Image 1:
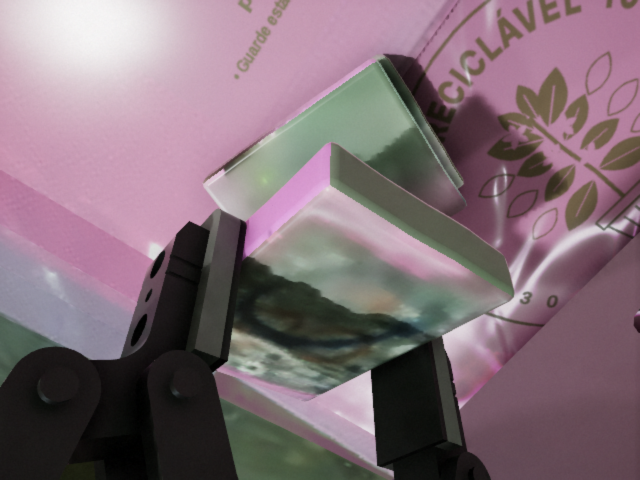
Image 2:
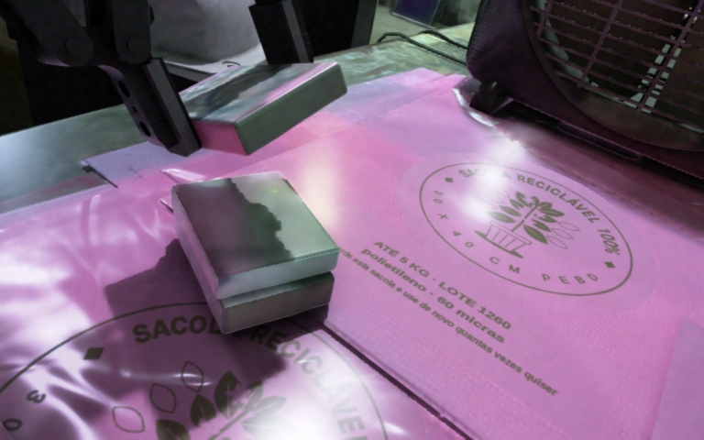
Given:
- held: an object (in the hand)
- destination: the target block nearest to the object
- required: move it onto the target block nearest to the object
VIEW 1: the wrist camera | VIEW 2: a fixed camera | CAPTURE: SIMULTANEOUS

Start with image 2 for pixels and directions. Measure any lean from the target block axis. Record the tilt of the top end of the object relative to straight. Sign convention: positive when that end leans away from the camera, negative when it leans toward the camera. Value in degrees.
8°
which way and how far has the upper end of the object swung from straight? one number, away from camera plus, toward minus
+8°
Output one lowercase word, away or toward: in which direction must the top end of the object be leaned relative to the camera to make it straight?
toward
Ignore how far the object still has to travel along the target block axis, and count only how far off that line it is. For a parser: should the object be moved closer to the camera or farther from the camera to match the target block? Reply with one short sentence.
It should be moved closer to the camera.
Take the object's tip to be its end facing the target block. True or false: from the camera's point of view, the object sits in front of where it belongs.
False
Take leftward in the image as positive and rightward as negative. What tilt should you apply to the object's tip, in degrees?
27°
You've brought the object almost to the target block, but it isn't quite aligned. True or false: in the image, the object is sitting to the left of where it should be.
True
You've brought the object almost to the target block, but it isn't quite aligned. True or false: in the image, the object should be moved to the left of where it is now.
False
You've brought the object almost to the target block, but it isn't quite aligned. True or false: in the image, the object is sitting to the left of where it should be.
True
